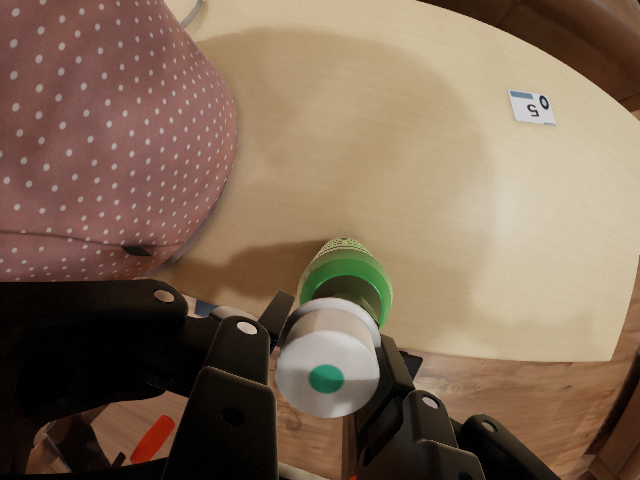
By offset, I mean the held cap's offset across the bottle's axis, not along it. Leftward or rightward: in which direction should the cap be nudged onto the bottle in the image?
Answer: Rightward
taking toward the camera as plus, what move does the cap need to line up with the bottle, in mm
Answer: -4.1 mm
